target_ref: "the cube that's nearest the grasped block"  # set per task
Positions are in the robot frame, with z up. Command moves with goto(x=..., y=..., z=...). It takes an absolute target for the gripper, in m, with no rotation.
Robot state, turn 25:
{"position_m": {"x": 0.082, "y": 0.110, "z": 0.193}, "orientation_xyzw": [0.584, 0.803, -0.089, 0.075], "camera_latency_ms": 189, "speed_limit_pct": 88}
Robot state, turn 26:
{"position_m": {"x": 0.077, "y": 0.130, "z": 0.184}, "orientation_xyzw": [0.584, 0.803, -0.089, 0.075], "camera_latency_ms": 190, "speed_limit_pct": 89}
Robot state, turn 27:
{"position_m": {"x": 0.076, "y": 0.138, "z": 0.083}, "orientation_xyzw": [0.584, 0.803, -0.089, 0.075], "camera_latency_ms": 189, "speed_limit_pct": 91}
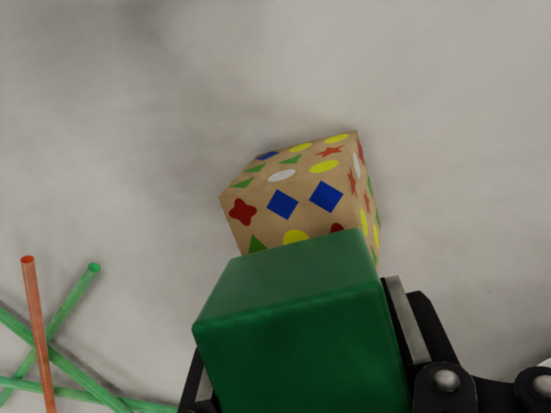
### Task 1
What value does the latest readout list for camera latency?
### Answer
189 ms
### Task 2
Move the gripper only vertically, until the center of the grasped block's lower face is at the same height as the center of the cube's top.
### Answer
goto(x=0.076, y=0.138, z=0.063)
